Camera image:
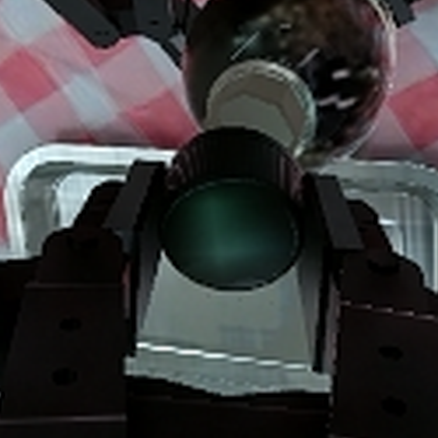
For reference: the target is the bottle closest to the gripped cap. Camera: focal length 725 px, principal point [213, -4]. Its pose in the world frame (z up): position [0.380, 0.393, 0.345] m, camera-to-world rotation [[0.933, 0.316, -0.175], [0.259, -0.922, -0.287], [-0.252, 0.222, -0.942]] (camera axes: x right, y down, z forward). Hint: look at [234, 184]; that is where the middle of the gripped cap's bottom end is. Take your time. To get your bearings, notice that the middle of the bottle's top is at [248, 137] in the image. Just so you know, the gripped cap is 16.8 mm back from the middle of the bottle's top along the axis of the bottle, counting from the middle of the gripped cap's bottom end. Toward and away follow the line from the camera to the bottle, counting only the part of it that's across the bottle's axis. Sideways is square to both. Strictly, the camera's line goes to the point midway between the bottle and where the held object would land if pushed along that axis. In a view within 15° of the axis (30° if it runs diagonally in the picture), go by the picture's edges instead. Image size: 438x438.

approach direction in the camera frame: [0.25, -0.22, 0.94]
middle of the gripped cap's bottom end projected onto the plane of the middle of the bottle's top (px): [249, 151]
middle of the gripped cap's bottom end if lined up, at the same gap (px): [232, 169]
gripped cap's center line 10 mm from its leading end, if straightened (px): [223, 206]

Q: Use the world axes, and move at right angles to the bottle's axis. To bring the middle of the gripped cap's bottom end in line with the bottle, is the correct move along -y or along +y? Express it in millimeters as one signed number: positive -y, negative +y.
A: -3.3

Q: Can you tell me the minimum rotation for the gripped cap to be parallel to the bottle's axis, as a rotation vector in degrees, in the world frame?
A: [-5, -13, 0]

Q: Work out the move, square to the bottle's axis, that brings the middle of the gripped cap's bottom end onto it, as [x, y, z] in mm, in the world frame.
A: [-1.2, 3.3, 0.0]

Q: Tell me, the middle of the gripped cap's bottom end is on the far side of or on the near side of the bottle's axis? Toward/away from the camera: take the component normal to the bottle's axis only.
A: far side

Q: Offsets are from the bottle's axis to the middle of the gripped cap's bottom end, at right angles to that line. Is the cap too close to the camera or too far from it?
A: Too far

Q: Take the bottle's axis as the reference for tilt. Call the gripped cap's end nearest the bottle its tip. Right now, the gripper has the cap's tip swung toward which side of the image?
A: Left

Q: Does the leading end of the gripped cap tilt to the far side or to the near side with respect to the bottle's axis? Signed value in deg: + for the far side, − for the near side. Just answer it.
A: -4
